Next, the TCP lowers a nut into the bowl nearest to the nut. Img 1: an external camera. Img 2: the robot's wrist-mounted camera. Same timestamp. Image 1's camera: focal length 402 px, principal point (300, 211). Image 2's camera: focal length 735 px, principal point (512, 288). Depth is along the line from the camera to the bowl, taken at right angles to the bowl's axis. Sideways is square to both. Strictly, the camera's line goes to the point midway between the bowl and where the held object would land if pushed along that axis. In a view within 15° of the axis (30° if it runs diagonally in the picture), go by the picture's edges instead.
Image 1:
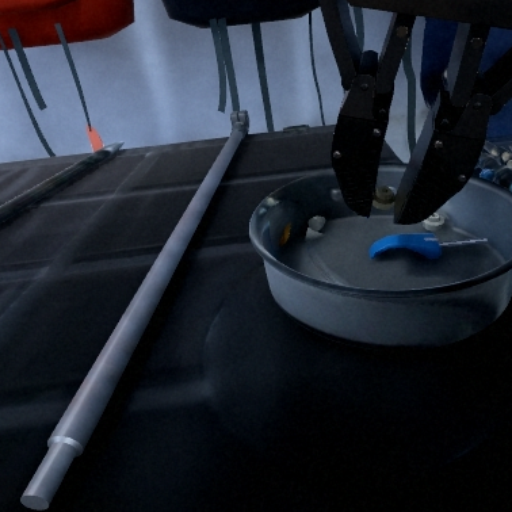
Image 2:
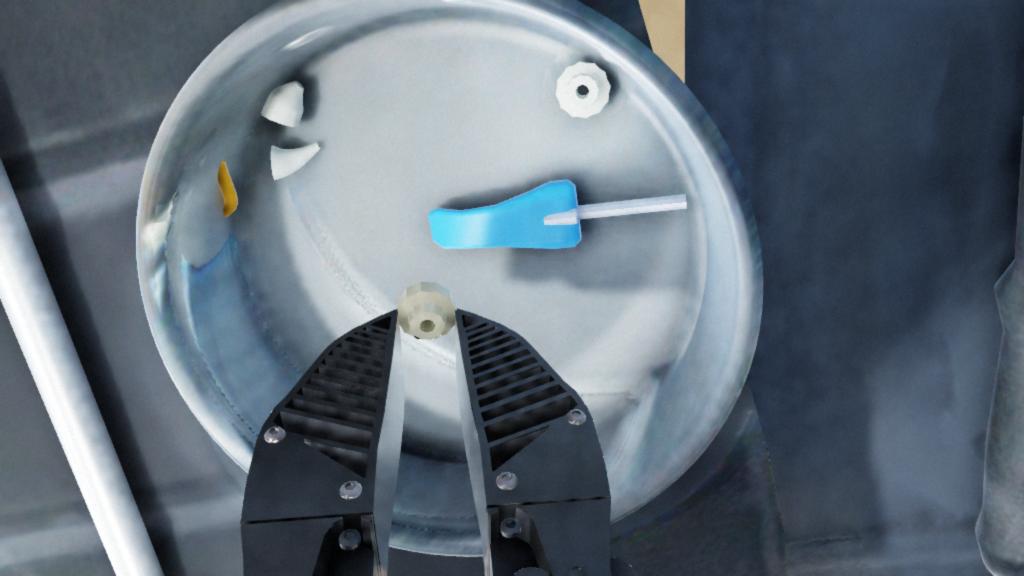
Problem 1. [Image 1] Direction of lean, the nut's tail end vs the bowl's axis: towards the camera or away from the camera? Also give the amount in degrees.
Towards, 15°

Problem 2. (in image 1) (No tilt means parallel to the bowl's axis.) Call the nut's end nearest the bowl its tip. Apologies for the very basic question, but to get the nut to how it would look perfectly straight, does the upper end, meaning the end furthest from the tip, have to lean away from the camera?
Yes

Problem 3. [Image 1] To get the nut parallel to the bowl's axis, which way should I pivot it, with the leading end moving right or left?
Right

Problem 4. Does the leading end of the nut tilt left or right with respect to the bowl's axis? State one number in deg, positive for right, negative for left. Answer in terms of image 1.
-12

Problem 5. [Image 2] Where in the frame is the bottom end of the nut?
(426, 304)

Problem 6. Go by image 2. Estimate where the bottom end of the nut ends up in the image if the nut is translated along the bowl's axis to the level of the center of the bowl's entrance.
(431, 296)

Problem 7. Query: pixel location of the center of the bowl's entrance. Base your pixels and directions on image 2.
(435, 300)

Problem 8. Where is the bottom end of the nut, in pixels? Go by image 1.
(381, 202)

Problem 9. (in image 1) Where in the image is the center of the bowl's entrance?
(383, 210)

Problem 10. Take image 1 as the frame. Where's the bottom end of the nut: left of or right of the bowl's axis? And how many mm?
Left, 1 mm

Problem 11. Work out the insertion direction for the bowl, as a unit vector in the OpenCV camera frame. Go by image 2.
[0.11, -0.34, 0.93]

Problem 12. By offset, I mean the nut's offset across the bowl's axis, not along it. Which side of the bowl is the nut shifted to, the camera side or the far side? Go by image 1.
The far side, 1 mm.

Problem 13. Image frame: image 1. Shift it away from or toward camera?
Toward

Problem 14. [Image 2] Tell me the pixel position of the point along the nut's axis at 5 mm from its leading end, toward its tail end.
(427, 316)

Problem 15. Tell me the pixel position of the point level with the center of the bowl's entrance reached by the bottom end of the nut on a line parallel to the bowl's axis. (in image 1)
(381, 209)

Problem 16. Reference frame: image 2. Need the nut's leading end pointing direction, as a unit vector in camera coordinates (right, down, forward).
[-0.11, -0.56, 0.82]

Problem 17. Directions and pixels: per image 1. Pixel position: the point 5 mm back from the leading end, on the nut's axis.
(383, 195)
